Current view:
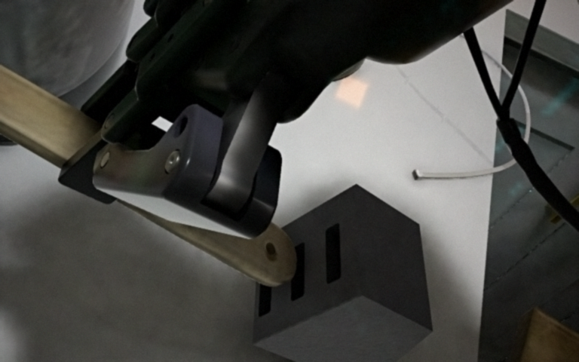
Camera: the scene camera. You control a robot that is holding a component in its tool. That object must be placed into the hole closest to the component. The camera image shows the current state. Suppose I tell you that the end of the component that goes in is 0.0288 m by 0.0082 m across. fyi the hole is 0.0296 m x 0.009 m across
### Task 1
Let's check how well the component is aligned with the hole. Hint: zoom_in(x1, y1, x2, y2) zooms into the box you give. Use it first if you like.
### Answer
zoom_in(220, 200, 340, 320)
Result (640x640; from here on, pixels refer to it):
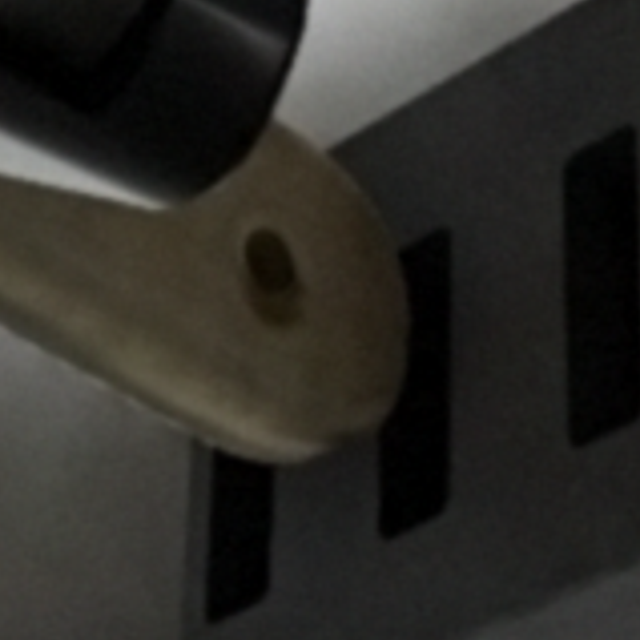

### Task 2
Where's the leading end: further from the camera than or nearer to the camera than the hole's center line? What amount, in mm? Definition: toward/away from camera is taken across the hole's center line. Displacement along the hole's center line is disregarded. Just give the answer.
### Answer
nearer, 0.2 mm

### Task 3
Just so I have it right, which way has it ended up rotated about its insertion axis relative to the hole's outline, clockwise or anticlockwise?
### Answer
Clockwise

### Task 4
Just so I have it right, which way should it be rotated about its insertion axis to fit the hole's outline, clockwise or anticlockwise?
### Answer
Anticlockwise

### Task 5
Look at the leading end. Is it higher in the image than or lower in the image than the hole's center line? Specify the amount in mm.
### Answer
higher, 0.3 mm

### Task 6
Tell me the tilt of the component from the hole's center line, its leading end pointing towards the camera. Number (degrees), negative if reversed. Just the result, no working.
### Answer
-3.5
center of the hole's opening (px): (414, 380)
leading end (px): (380, 358)
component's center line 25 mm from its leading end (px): (181, 244)
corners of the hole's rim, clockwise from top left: (383, 259), (450, 221), (449, 511), (377, 546)
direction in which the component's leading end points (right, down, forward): [0.68, 0.46, 0.57]
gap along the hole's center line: 4.6 mm
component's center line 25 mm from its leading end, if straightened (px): (166, 251)
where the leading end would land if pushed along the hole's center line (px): (417, 377)
